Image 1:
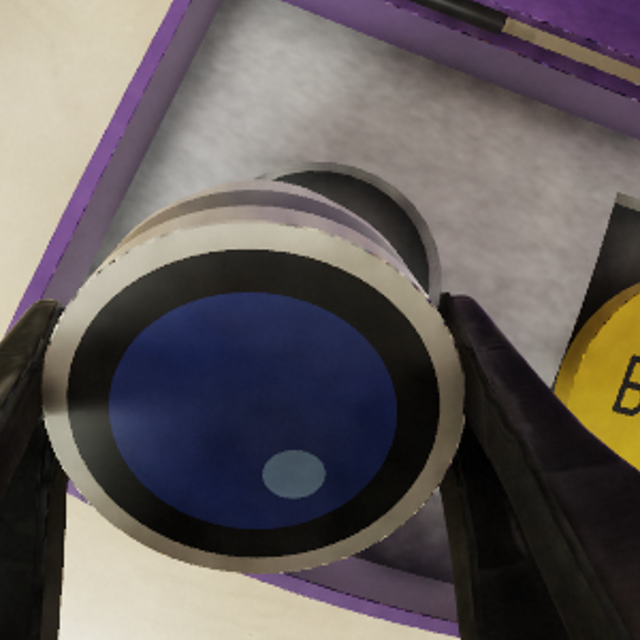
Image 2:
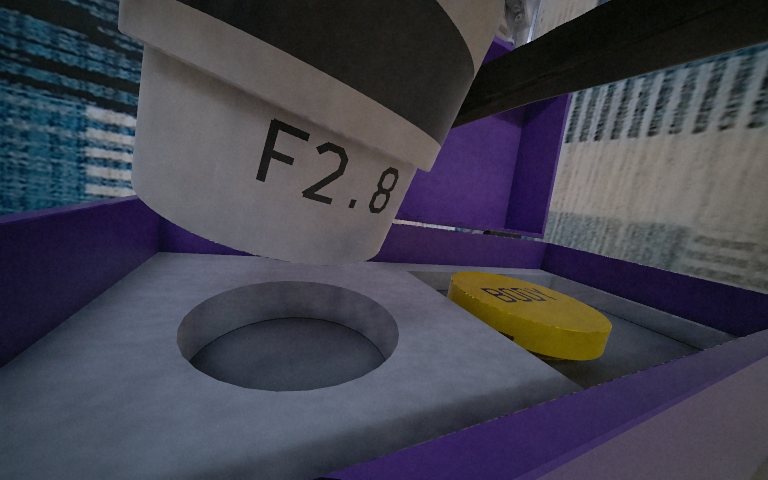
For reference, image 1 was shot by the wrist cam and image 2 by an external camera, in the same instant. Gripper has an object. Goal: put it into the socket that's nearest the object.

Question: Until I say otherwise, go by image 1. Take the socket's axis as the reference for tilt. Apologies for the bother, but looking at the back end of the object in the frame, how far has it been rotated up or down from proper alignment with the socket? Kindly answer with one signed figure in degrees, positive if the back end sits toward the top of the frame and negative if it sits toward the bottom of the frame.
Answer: -17°
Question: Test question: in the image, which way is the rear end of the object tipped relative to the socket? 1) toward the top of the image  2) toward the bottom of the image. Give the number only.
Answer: 2
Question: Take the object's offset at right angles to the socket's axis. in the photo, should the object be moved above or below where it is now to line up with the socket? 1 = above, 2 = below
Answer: 1
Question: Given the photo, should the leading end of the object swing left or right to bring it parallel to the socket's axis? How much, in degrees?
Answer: 2 degrees right
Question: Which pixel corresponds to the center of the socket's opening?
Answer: [318, 281]
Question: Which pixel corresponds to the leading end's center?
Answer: [258, 305]
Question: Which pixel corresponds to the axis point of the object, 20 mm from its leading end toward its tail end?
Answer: [256, 345]
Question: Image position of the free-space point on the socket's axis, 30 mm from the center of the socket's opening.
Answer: [322, 284]
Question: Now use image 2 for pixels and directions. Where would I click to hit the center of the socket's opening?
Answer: [302, 316]
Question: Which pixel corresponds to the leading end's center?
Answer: [281, 206]
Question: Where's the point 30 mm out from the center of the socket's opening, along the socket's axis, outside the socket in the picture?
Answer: [315, 216]
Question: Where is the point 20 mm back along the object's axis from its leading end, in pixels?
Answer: [308, 118]
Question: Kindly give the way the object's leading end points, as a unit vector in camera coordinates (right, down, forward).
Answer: [-0.40, 0.86, 0.31]
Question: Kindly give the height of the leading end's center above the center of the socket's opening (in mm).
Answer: 32.2
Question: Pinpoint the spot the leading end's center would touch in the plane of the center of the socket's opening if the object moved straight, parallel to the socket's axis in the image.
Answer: [268, 335]
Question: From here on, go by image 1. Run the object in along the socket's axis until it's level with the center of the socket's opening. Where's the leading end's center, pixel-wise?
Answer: [265, 298]
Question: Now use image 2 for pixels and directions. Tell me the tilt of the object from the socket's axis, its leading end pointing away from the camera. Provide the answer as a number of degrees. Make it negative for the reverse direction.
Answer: 13
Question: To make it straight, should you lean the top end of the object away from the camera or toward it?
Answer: away
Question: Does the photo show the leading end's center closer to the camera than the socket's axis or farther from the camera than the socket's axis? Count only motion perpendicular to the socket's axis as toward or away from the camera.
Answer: closer
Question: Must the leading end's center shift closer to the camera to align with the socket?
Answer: no
